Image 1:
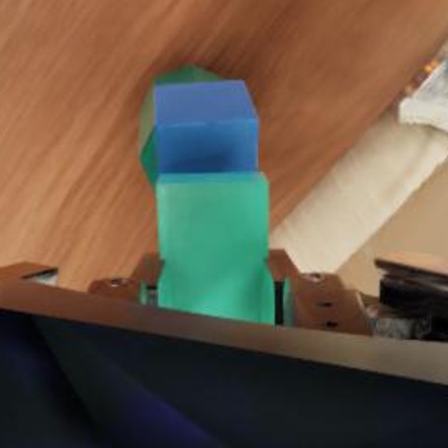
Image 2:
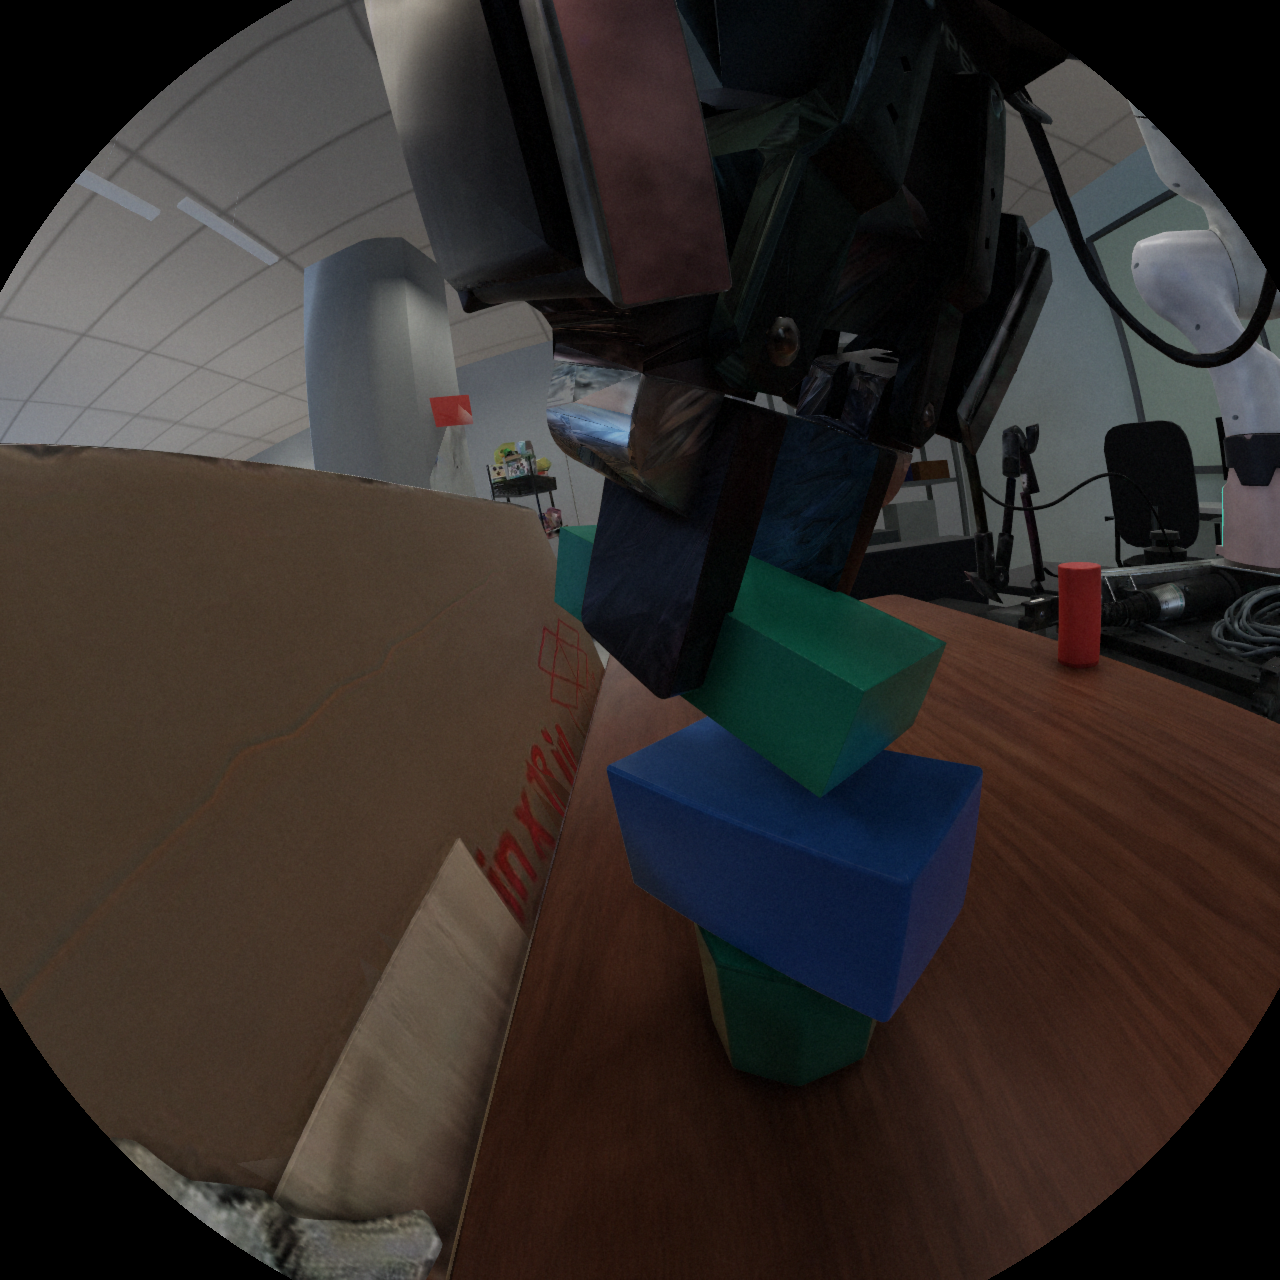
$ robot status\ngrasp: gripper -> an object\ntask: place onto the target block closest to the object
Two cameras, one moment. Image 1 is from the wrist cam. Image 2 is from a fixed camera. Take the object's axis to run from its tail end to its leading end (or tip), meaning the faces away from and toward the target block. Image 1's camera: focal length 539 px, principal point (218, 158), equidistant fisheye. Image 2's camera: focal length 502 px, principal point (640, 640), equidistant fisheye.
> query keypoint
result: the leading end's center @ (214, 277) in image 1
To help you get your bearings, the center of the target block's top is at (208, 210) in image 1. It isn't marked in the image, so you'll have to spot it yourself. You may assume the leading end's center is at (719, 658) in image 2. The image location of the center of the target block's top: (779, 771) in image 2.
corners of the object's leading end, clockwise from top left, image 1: (160, 173), (262, 171), (262, 366), (171, 368)
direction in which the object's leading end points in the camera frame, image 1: [-0.01, -0.14, 0.99]
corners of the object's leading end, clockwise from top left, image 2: (553, 601), (665, 585), (912, 725), (820, 798)
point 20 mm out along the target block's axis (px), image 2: (766, 651)
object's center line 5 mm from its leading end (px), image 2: (726, 631)
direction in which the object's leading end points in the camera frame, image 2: [-0.14, 0.89, 0.43]
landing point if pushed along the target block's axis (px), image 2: (733, 756)
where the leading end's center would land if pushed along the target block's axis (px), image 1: (207, 238)
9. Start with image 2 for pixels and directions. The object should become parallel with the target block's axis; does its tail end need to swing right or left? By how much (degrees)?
20 deg left
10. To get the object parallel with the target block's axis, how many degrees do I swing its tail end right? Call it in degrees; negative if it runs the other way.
-20
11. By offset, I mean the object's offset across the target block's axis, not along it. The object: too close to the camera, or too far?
Too far
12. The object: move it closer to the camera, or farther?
Closer
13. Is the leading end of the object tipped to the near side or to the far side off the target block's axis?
far side
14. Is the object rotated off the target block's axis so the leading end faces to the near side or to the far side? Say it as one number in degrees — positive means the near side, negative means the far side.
-11
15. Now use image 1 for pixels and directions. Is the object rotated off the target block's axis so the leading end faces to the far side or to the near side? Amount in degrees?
23 deg to the far side
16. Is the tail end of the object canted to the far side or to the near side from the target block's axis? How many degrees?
23 deg to the near side
